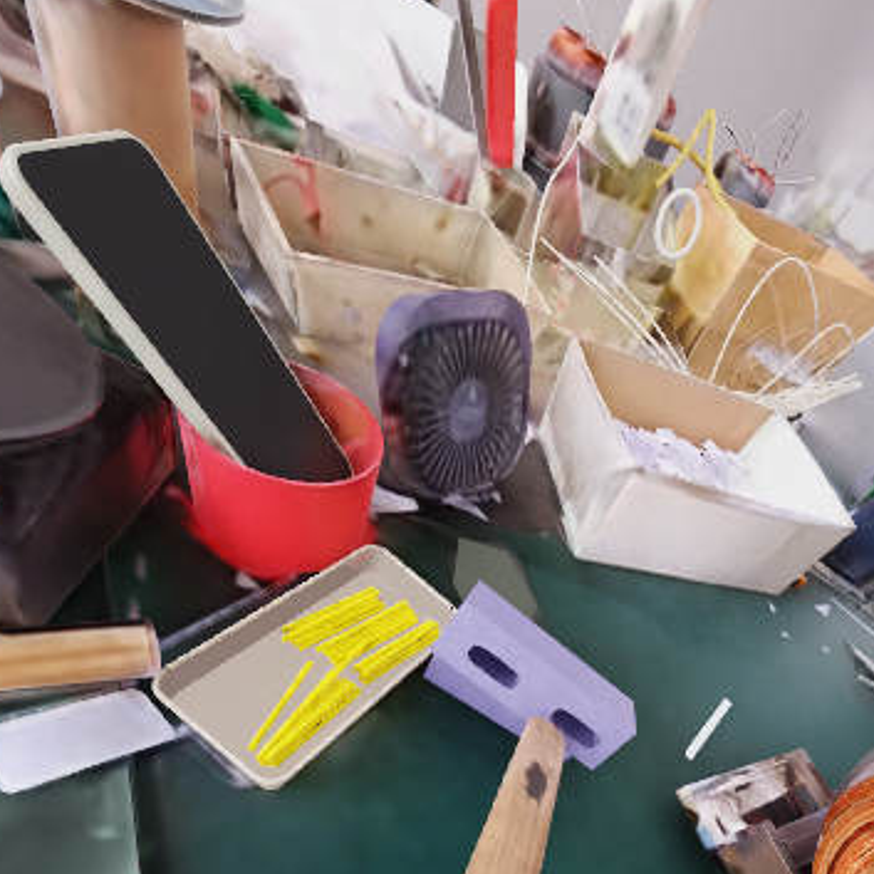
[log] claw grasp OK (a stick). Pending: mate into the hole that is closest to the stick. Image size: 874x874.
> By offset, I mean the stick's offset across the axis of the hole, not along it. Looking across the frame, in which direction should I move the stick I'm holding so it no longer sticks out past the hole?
To the right.

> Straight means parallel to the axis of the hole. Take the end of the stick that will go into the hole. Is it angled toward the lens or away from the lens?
Toward the lens

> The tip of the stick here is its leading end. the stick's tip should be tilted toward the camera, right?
no

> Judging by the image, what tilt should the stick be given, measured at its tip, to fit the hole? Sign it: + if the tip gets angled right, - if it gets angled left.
-4°

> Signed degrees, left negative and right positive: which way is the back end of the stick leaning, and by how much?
-4°
